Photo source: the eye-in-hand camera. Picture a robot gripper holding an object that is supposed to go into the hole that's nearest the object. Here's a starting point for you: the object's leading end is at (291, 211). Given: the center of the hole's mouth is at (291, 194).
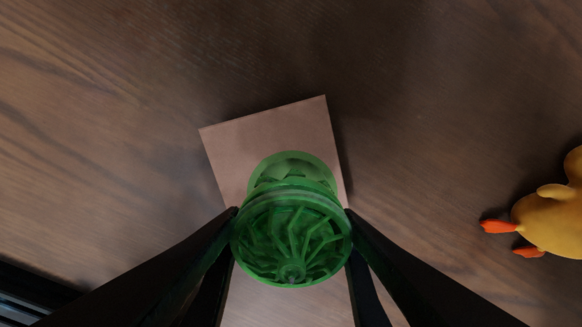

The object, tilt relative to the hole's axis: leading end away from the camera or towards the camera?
towards
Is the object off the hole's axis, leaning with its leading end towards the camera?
yes
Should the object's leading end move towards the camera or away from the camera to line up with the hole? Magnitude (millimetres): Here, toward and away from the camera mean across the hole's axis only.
away, 4 mm
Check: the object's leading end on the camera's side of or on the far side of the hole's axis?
camera's side
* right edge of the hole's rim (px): (330, 195)
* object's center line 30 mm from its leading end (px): (291, 261)
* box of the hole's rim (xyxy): [254, 158, 329, 229]
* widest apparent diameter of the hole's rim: 76 px
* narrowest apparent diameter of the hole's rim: 71 px
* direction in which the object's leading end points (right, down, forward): [0.00, -0.41, 0.91]
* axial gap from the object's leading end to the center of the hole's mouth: 33 mm
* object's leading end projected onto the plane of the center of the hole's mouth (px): (291, 189)
